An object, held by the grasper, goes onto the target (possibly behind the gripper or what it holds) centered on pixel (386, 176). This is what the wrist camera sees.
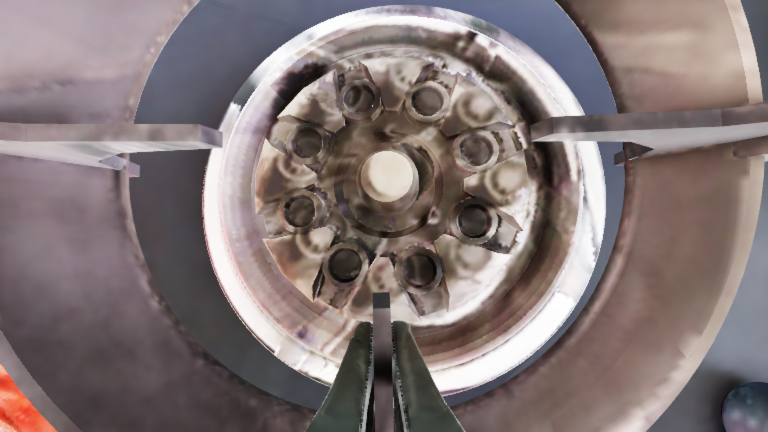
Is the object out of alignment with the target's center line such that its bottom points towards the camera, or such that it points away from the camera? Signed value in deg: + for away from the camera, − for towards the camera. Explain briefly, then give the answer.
If it were straight, the object would be seen about 18° from end-on
It's seen about 12° from end-on
Its tail end leans 18 - 12 = 6° towards the camera, so its bottom points away from the camera
=> 6
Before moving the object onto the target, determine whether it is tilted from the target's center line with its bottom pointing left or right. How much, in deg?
left, 3°
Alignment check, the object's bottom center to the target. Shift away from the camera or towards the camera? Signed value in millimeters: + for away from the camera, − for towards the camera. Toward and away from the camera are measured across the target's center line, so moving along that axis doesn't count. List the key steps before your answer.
Bottom at [378, 166], target at [386, 176]
Gap along the axis ≈ 18.9 mm
Pushed straight on, it lands at [381, 178]
Its miss has a component of 0.8 px towards the camera
Scale that way ≈ 1.95 px/mm
Offset = 0.8 / 1.95 = 0.4 mm
=> 0.4
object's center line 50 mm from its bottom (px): [377, 127]
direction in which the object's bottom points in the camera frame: [-0.01, 0.05, 1.00]
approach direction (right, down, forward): [0.07, 0.14, 0.99]
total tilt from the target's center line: 7°
